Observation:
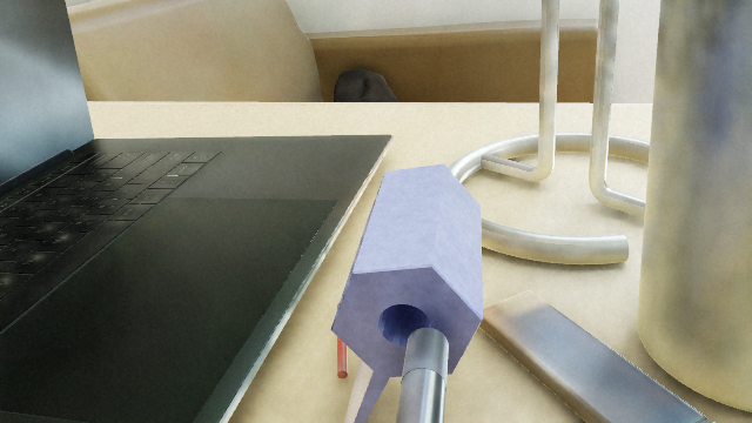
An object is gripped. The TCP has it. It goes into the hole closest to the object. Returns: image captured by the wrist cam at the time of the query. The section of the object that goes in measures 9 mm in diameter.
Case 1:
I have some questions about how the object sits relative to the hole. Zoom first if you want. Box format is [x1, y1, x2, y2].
[340, 253, 510, 423]
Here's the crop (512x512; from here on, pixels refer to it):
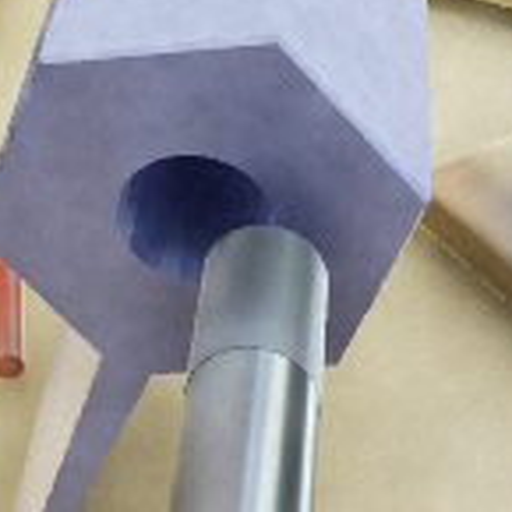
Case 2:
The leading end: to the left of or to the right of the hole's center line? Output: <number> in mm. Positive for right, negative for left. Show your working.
Leading end at (266, 269), hole at (194, 219)
Gap along the axis ≈ 2.4 mm
Pushed straight in, it lands at (268, 248)
Its miss has a component of 76.5 px right
Scale that way ≈ 13.32 px/mm
Offset = 76.5 / 13.32 = 5.7 mm
Answer: 5.7
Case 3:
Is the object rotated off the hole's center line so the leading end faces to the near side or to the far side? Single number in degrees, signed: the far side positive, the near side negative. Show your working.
If it were straight, the object would be seen about 40° from end-on
It's seen about 35° from end-on
Its tail end leans 40 - 35 = 5° to the near side, so its leading end points to the far side
Answer: 5
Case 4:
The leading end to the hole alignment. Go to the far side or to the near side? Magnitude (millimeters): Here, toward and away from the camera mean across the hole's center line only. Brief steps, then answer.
Leading end at (266, 269), hole at (194, 219)
Gap along the axis ≈ 2.4 mm
Pushed straight in, it lands at (268, 248)
Its miss has a component of 16.9 px to the far side
Scale that way ≈ 10.43 px/mm
Offset = 16.9 / 10.43 = 1.6 mm
Answer: near side, 1.6 mm
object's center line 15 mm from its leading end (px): (252, 400)
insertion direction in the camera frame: [0.15, -0.46, 0.87]
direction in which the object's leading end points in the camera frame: [0.14, -0.38, 0.92]
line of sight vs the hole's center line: 39 degrees
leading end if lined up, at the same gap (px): (191, 240)
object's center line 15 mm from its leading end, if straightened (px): (250, 417)
